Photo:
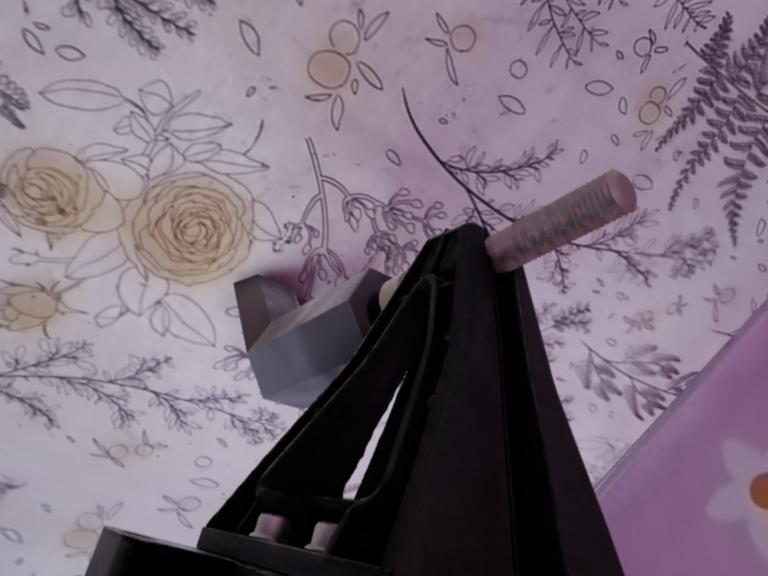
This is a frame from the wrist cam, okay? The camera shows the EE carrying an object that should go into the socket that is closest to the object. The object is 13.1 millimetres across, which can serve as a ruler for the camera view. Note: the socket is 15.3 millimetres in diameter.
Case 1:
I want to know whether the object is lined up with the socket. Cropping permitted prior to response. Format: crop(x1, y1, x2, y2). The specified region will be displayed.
crop(310, 170, 630, 490)
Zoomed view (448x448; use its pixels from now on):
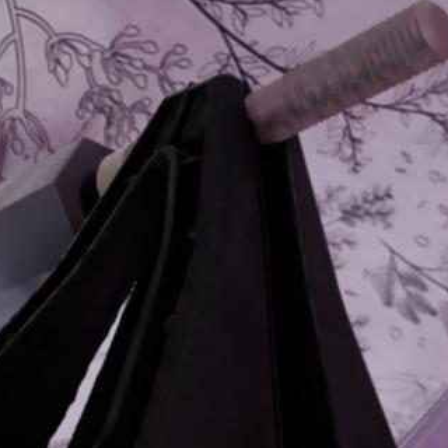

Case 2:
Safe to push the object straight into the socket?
Not yet. Tilt the object's back end 5° to the far side, pivoting on its leading end. Shift the object 1.5 mm toward the bottom of the picture and 4.4 mm to the far side. Then push it straight in.
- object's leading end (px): (125, 190)
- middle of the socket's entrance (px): (112, 206)
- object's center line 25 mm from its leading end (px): (226, 137)
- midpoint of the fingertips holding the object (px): (229, 107)
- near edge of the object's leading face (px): (99, 202)
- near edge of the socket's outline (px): (85, 218)
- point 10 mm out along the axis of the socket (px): (151, 187)
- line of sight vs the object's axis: 44°
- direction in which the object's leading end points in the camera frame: [-0.60, 0.34, 0.72]
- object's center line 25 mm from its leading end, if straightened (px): (236, 136)
